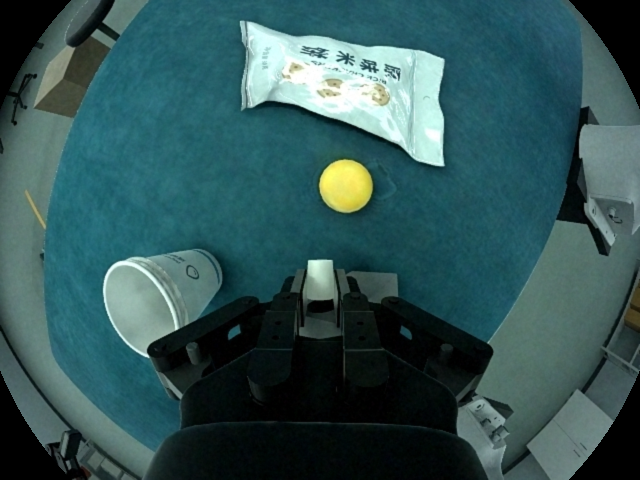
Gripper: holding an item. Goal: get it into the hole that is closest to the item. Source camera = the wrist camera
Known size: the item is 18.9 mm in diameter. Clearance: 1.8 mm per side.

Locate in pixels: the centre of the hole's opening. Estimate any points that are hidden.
[322, 305]

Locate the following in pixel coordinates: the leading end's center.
[320, 297]

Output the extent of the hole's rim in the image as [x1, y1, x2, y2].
[305, 298, 339, 313]

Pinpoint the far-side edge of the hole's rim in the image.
[321, 298]

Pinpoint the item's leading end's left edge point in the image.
[306, 297]

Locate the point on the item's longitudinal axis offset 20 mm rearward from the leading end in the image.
[320, 267]

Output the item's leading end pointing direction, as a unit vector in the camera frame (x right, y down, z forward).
[0.01, 1.00, -0.03]

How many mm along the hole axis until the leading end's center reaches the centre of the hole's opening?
6.0 mm

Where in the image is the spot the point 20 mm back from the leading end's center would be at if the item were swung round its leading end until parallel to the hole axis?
[316, 268]

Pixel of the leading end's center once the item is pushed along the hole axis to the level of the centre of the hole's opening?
[321, 305]

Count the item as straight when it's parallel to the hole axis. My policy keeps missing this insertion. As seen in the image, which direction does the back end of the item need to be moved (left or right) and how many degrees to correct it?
Left, 8 degrees

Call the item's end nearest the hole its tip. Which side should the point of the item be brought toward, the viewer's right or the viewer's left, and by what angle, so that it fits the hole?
The viewer's right, 8°

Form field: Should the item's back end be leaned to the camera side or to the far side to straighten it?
The back end should be leaned 10° to the camera side.

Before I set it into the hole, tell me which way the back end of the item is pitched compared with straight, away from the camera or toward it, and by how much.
Away from the camera by 10°

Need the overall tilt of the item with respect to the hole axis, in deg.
13°
